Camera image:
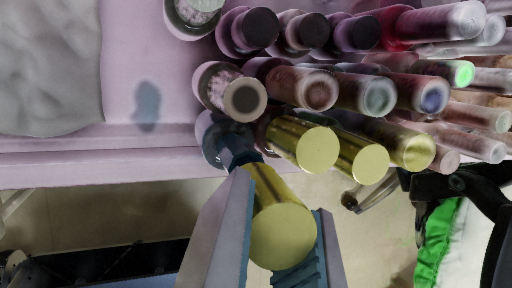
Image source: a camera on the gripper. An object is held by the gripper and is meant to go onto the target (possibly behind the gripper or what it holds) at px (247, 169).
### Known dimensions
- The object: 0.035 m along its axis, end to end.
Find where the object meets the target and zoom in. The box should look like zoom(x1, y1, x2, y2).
zoom(160, 90, 320, 250)
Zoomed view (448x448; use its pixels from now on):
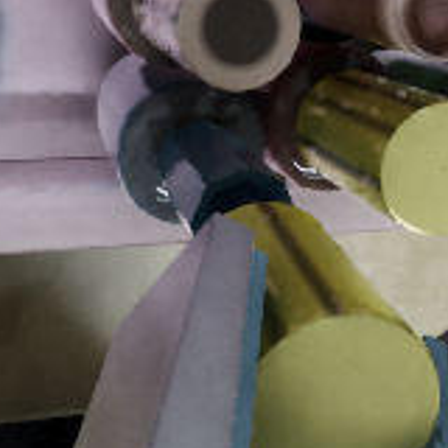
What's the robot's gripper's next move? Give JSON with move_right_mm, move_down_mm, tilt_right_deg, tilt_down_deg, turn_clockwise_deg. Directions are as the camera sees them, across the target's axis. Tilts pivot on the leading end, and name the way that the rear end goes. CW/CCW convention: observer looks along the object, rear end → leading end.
{"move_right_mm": 0.5, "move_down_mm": -3.4, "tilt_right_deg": 3, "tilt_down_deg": 2, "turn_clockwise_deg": 0}
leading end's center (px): [262, 275]
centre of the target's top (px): [244, 222]
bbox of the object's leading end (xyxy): [185, 200, 337, 347]
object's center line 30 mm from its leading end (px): [326, 387]
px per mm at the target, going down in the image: 6.5
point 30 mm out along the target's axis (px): [312, 312]
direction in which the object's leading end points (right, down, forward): [-0.22, -0.24, 0.95]
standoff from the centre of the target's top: 11.4 mm
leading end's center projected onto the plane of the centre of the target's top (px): [241, 244]
